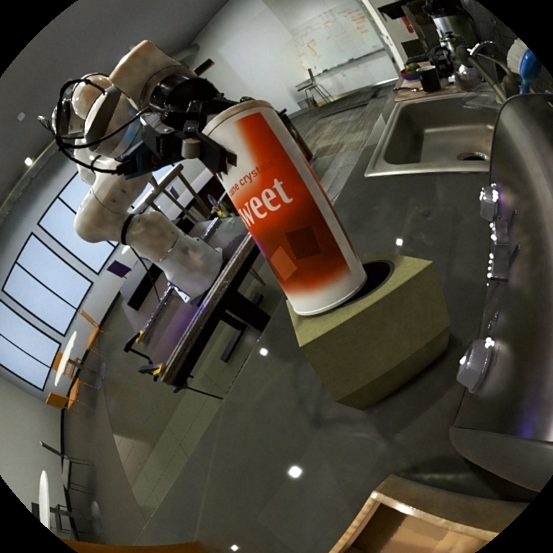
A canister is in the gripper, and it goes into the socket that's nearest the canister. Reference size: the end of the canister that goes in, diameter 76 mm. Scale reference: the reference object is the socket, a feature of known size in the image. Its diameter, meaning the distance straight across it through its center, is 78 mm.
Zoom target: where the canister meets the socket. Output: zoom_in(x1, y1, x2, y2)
zoom_in(210, 90, 500, 380)
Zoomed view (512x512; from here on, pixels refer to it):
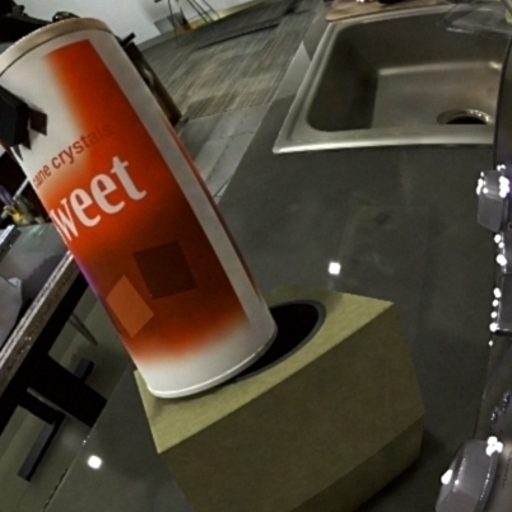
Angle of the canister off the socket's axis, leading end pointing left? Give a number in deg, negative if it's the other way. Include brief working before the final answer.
Leading end at (211, 355)
50 mm back along its center line: (168, 273)
If it were straight, that would be at (166, 273)
The difference has a component of 1.8 px right
At about 1.96 px/mm, that's 1.8 / 1.96 = 0.9 mm
Its back end leans asin(0.9 / 50) = 1° that way, so its leading end points left
Final answer: 1
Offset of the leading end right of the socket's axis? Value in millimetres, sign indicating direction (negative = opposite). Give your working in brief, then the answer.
Leading end at (211, 355), socket at (251, 340)
Gap along the axis ≈ 3.1 mm
Pushed straight in, it lands at (214, 360)
Its miss has a component of 42.5 px left
Scale that way ≈ 1.86 px/mm
Offset = 42.5 / 1.86 = 22.8 mm
Final answer: -22.8
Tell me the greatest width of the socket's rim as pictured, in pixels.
144 px
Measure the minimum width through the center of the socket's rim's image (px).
51 px
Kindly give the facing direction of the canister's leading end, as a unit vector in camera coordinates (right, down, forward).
[0.49, 0.85, 0.19]
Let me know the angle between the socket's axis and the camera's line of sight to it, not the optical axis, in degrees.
70°
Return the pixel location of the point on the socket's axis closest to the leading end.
(249, 335)
